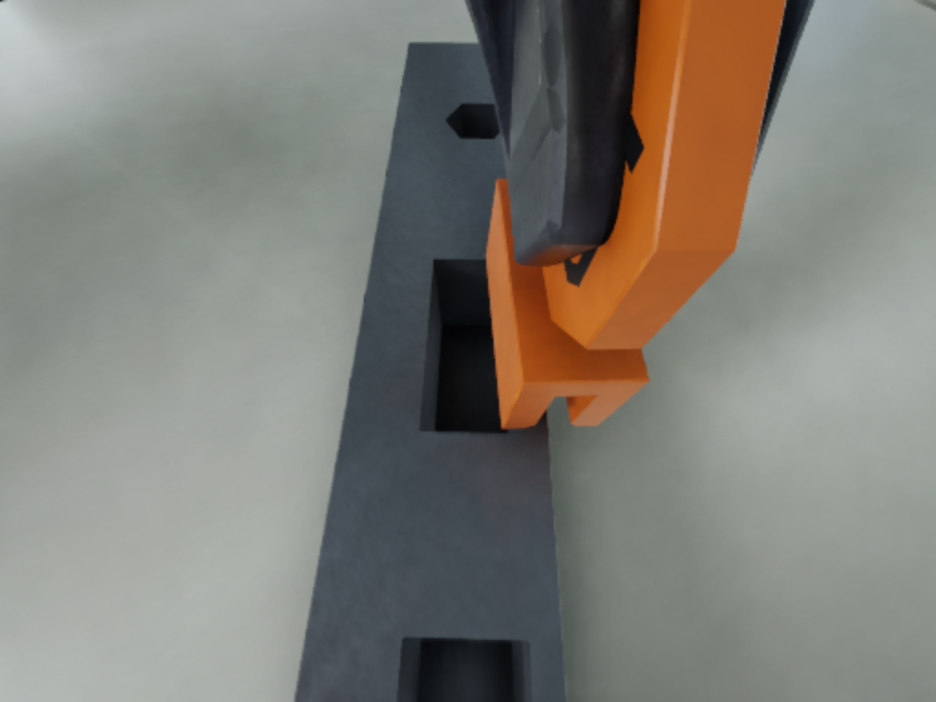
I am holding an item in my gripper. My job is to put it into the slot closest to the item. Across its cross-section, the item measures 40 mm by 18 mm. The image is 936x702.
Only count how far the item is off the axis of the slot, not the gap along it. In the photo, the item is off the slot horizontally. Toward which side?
The right side
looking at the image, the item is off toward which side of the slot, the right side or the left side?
the right side
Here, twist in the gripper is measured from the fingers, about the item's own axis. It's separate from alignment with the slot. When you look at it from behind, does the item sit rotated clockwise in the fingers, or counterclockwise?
counterclockwise
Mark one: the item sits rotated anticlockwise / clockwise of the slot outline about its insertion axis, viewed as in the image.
anticlockwise
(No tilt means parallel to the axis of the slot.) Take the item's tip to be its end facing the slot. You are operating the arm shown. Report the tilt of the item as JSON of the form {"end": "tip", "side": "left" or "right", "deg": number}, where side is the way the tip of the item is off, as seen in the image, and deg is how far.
{"end": "tip", "side": "left", "deg": 3}
